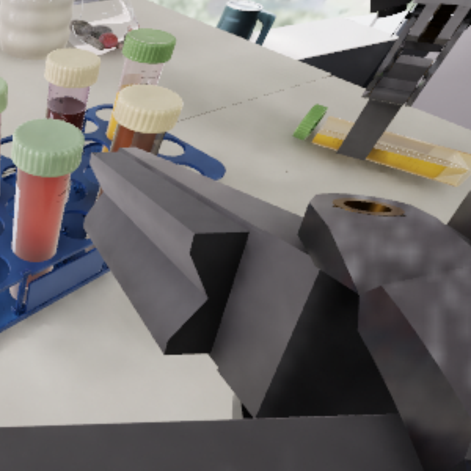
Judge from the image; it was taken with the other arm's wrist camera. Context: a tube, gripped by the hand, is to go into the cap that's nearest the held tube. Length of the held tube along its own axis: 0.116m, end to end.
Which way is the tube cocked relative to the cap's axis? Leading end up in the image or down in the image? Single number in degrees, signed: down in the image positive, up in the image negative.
4
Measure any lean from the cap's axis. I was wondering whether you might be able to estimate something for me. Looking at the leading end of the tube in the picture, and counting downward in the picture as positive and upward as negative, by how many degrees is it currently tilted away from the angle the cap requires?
+4°
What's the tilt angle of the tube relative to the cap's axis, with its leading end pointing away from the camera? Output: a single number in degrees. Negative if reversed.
1
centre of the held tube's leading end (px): [320, 129]
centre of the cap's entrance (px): [316, 124]
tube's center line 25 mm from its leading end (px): [348, 137]
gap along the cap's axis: 5.9 mm
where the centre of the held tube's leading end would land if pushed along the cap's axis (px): [314, 127]
